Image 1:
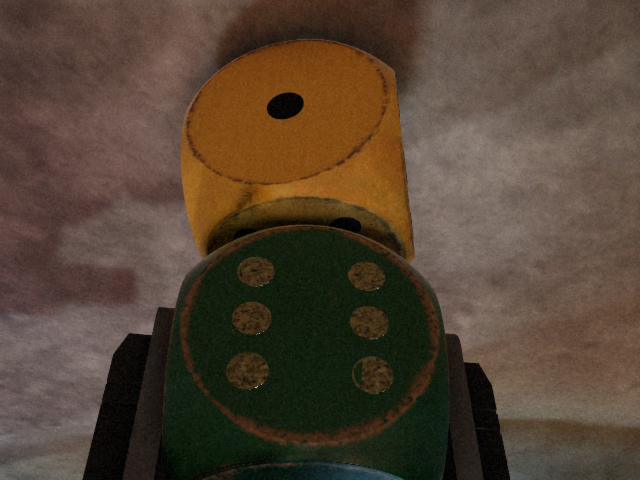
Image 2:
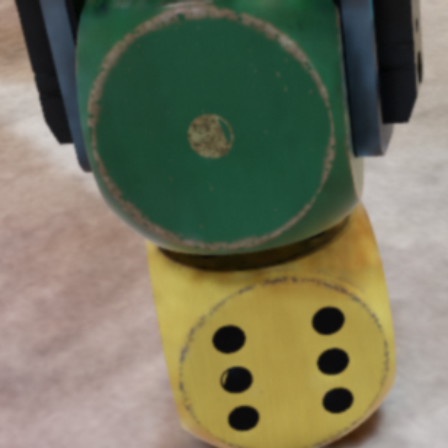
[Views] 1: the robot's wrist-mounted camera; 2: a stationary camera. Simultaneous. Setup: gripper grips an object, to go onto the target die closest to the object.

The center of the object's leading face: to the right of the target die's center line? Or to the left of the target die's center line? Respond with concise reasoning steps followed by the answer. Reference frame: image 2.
Leading end at [248, 210], target die at [254, 218]
Gap along the axis ≈ 4.8 mm
Pushed straight on, it lands at [251, 230]
Its miss has a component of 4.5 px left
Scale that way ≈ 4.59 px/mm
Offset = 4.5 / 4.59 = 1.0 mm
Answer: left
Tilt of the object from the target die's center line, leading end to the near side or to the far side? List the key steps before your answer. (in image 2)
Leading end at [248, 210]
30 mm back along its center line: [227, 71]
If it were straight, that would be at [226, 75]
The difference has a component of 4.9 px to the far side
At about 1.72 px/mm, that's 4.9 / 1.72 = 2.8 mm
Its rear end leans asin(2.8 / 30) = 5° that way, so its leading end points to the near side
Answer: near side
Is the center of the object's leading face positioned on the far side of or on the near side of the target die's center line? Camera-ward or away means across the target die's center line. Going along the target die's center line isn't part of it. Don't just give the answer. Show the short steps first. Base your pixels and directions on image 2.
Image 2: leading end at [248, 210], target die at [254, 218]
Image 1: leading end at [305, 290], target die at [306, 259]
Let g be the gap along the axis, d the offset away from image 2's camera, and s the offset to the right in image 2
s ≈ -1.0 mm
In image 2 it looks 1.8 mm out along the axis: 0.89 g + 0.45 d = 1.8
In image 1 it looks 7.2 mm out along the axis: 0.83 g - 0.55 d - 0.08 s = 7.2
Solving: g = 4.9 mm, d = -5.6 mm
Answer: near side
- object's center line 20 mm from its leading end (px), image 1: [304, 366]
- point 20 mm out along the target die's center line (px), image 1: [306, 338]
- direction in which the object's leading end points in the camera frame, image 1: [0.00, -0.75, 0.66]
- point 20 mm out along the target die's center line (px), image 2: [241, 133]
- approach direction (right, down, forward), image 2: [0.13, 0.82, 0.56]
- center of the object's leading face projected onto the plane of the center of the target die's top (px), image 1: [305, 272]
